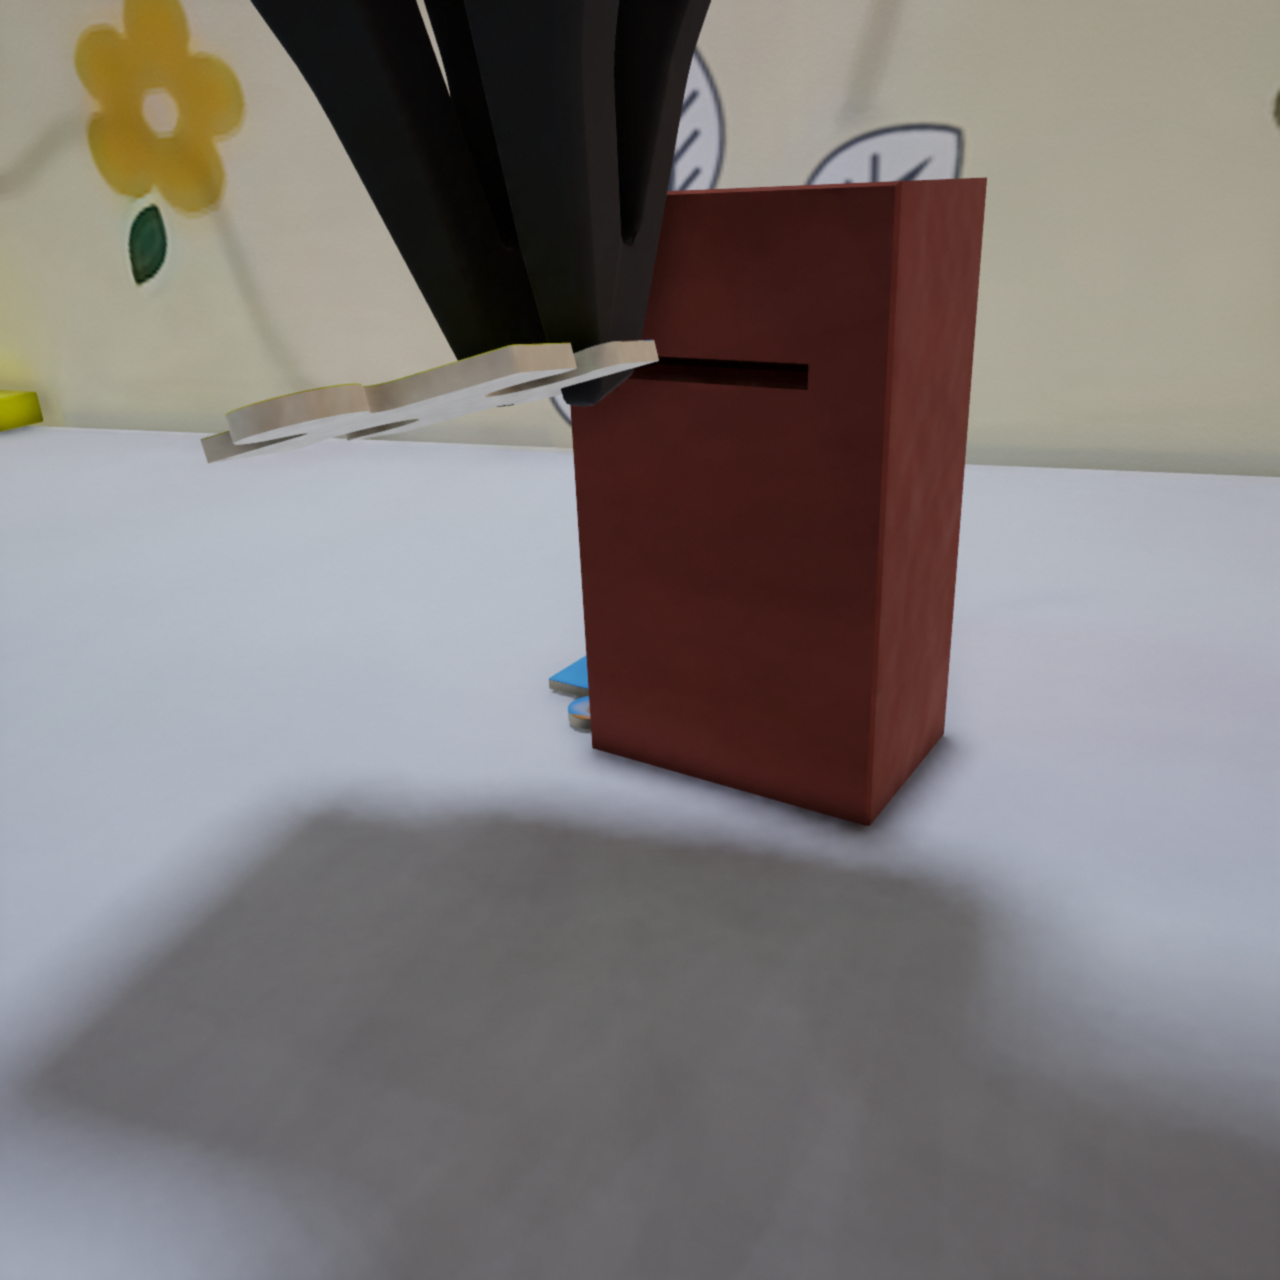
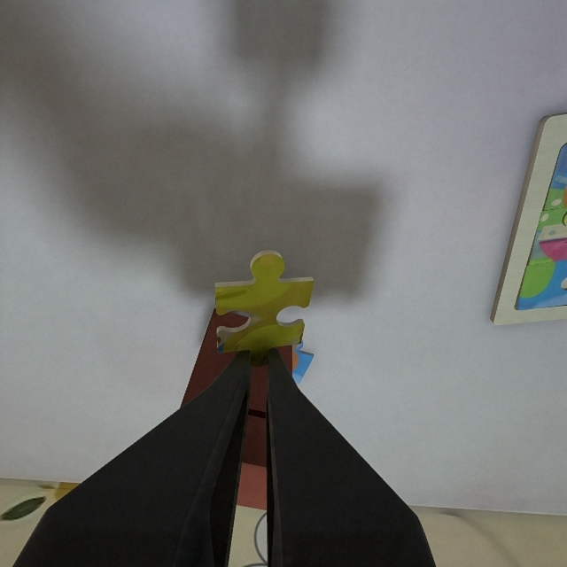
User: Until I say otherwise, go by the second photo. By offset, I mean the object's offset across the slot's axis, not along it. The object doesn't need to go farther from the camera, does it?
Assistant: Yes, it does.

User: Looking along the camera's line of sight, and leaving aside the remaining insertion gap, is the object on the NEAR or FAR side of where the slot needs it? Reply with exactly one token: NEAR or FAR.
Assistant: NEAR

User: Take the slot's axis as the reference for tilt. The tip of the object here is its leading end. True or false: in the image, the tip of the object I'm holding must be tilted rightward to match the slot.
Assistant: False

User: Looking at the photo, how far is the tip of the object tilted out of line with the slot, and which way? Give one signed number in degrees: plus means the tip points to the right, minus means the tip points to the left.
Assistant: 11°

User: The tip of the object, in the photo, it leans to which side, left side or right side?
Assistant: right

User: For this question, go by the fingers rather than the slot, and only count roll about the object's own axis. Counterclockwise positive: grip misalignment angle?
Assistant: +13°

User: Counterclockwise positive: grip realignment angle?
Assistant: -13°

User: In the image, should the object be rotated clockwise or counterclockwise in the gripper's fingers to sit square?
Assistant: clockwise

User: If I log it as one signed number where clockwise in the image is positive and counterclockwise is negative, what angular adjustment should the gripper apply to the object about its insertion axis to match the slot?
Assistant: 16°

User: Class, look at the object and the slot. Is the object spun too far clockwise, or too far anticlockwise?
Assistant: anticlockwise

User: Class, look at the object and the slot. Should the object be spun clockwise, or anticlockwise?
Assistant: clockwise

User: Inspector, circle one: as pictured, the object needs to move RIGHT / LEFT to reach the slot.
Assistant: Right

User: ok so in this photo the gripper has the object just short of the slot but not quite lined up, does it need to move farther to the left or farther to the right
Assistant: farther to the right

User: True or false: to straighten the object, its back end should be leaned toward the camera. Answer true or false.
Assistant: false

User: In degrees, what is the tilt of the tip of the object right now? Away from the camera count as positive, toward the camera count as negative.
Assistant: +9°
